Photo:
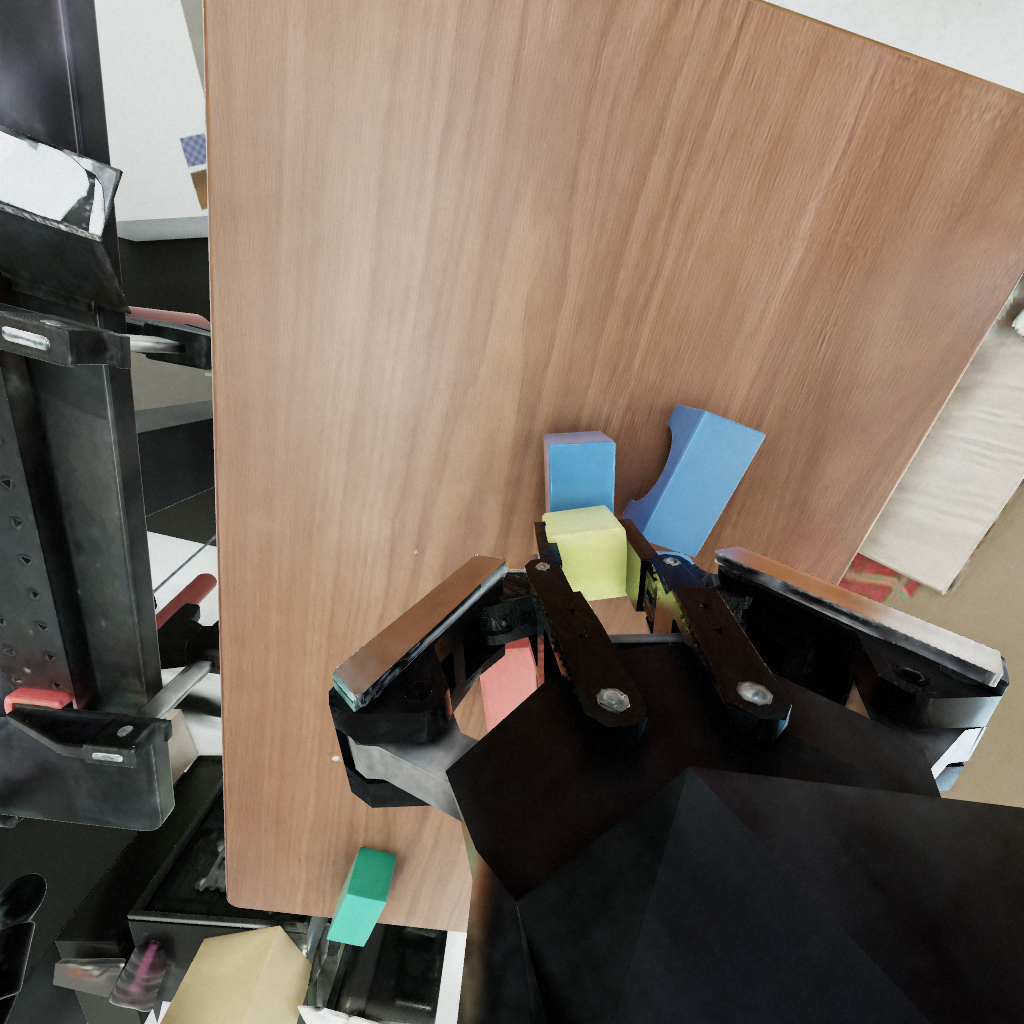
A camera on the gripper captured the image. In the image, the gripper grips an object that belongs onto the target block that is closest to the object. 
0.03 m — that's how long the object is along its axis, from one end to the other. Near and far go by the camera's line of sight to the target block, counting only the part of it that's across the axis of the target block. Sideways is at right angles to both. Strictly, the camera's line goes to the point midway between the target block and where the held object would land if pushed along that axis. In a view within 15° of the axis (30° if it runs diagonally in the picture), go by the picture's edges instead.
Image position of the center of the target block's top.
(582, 510)
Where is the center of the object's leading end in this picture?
(577, 538)
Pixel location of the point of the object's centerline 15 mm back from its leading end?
(583, 551)
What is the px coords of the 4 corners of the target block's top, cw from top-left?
(548, 444), (616, 440), (612, 569), (551, 573)
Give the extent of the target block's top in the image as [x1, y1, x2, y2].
[548, 440, 616, 573]
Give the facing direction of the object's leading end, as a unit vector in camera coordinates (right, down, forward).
[-0.01, -0.30, 0.95]
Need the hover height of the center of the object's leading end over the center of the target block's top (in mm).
1
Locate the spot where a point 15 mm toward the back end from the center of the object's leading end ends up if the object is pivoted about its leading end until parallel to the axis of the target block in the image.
(583, 553)
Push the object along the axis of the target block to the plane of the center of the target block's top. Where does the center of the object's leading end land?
(577, 537)
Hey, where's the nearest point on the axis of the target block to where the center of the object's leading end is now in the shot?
(582, 511)
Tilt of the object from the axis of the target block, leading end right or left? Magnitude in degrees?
1 degree left
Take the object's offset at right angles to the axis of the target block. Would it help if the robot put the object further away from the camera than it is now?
No
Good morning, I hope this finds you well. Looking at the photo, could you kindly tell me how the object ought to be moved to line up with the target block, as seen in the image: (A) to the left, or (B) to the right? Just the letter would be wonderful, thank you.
B
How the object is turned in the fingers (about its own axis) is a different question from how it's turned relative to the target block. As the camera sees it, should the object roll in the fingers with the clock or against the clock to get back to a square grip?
with the clock
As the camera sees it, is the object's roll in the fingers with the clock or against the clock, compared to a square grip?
against the clock
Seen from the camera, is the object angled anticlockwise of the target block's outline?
Yes
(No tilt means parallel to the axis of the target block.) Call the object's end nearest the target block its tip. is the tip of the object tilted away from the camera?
yes
